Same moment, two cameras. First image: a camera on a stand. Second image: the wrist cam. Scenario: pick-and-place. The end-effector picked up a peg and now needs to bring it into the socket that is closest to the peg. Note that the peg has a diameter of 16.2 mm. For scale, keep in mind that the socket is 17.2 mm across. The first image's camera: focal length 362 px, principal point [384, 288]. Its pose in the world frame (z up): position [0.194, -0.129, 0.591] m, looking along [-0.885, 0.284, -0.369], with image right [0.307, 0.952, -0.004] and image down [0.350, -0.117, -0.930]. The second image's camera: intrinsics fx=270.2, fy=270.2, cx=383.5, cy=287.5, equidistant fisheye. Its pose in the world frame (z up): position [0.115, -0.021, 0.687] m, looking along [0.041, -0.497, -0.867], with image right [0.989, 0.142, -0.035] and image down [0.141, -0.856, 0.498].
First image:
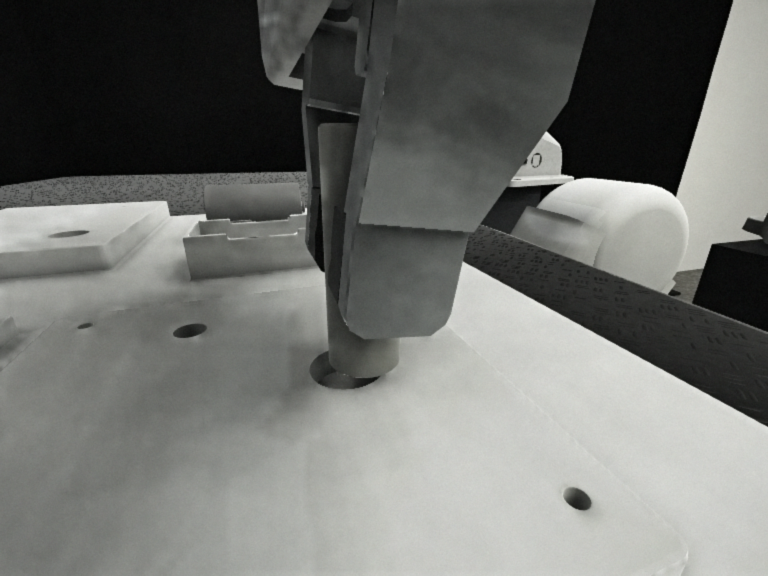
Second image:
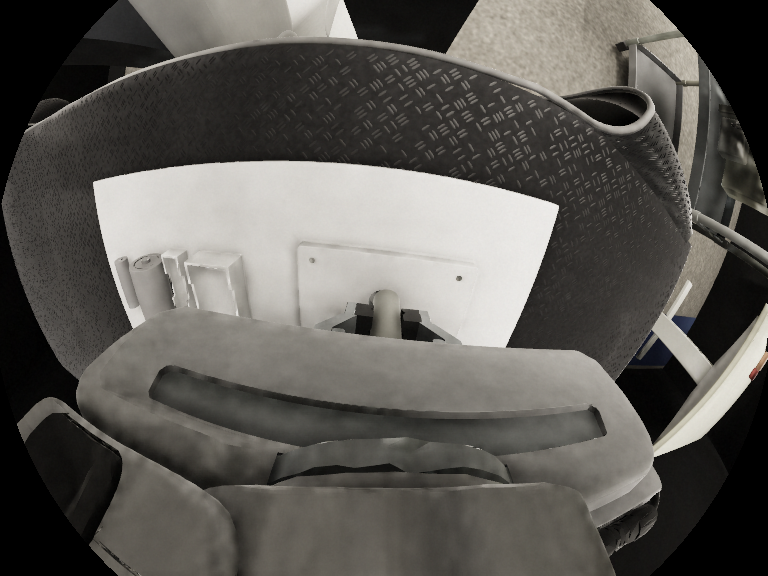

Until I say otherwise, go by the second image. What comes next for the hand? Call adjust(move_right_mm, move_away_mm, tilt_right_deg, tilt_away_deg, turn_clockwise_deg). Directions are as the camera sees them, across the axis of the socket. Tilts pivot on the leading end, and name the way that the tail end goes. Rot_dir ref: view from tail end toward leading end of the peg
adjust(-2.6, 3.4, -1, 1, 0)
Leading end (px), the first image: [364, 358]
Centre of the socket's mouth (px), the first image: [347, 365]
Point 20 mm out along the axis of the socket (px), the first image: [343, 286]
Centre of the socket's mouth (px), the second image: [382, 302]
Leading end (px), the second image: [386, 300]
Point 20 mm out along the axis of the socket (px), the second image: [380, 321]
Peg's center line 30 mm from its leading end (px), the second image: [385, 330]
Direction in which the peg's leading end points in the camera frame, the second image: [0.02, -0.48, 0.87]
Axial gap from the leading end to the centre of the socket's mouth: 2.7 mm
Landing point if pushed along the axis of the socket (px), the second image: [386, 298]
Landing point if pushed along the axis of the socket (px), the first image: [364, 367]
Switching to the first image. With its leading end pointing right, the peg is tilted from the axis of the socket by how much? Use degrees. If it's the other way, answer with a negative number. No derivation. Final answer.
-1
